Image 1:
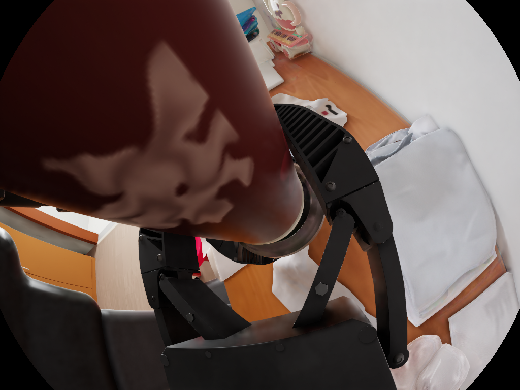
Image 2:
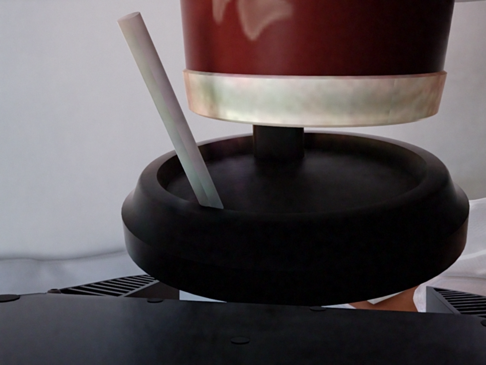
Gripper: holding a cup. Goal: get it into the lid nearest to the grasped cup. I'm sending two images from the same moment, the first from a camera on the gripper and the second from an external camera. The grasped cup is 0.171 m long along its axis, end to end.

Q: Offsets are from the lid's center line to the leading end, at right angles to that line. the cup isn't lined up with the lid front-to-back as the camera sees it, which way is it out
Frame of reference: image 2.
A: back, away from the camera
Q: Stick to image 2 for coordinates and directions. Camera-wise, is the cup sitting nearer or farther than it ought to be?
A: farther
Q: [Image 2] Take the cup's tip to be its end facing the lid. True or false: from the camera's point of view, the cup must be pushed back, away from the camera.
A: False
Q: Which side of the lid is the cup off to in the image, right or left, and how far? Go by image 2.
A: Right, 5.6 mm
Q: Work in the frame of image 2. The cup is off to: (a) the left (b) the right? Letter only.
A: b
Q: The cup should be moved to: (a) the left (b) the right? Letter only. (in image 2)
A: a
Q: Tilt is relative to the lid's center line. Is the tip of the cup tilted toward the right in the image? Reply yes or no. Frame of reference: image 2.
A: no
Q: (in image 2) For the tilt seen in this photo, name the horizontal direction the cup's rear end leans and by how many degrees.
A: Right, 3°
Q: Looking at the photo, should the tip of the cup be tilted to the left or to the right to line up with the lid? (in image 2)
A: To the right.
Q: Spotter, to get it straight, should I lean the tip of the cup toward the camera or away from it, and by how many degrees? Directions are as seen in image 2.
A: Away from the camera, 5°
